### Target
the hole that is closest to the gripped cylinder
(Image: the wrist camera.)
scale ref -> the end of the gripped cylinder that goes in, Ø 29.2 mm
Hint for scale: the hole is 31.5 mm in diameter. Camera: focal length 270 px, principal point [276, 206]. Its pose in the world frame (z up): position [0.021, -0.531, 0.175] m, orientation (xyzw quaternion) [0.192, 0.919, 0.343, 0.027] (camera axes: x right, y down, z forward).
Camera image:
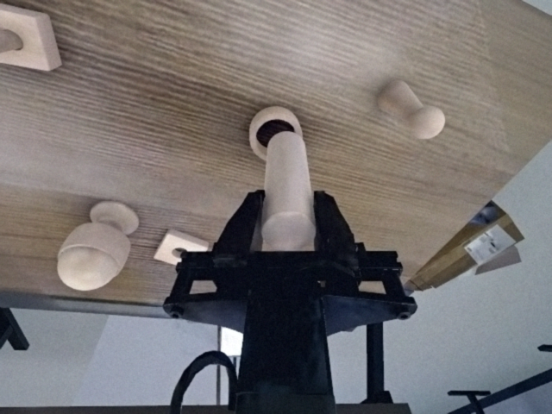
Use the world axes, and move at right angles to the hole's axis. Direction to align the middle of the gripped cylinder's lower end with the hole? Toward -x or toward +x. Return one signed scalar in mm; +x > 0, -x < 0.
4.7
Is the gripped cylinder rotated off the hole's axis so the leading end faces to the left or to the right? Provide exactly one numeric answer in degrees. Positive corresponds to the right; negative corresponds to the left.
6
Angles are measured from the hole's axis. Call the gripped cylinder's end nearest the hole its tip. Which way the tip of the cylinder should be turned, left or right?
It should be turned to the left.
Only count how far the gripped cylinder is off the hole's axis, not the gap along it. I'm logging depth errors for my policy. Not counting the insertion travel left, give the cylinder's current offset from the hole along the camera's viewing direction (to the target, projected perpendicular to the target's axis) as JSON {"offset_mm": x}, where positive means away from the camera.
{"offset_mm": 7.5}
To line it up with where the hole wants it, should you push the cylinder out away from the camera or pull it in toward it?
Pull in
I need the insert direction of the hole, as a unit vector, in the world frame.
[0.00, 0.00, -1.00]
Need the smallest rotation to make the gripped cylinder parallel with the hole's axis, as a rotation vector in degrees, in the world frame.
[-1, -6, 0]
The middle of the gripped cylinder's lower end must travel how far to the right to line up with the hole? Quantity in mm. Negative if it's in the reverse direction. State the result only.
-6.2
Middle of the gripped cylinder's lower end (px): [286, 148]
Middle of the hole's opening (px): [276, 139]
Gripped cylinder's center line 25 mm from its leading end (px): [286, 166]
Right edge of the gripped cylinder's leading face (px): [305, 145]
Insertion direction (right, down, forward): [-0.08, -0.64, 0.76]
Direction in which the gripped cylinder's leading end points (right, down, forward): [0.02, -0.66, 0.76]
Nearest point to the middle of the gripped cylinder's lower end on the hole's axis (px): [276, 141]
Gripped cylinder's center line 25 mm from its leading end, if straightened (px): [290, 165]
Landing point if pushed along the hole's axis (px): [285, 146]
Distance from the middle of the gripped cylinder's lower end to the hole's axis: 9.7 mm
